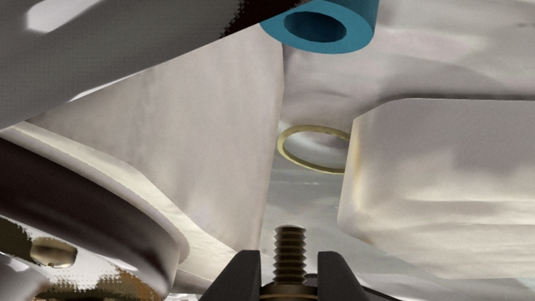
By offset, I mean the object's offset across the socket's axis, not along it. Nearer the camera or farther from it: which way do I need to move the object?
Nearer the camera.
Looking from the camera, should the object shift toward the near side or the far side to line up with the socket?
Near side
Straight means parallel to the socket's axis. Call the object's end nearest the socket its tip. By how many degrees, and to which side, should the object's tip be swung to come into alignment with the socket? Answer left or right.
10 degrees, right
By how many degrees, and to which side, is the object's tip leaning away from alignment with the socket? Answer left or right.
10 degrees, left
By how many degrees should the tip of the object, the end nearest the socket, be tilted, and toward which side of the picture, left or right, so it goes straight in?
10° to the right
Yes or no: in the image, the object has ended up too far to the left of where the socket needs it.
No
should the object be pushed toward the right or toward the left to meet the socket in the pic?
toward the left
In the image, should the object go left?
Yes
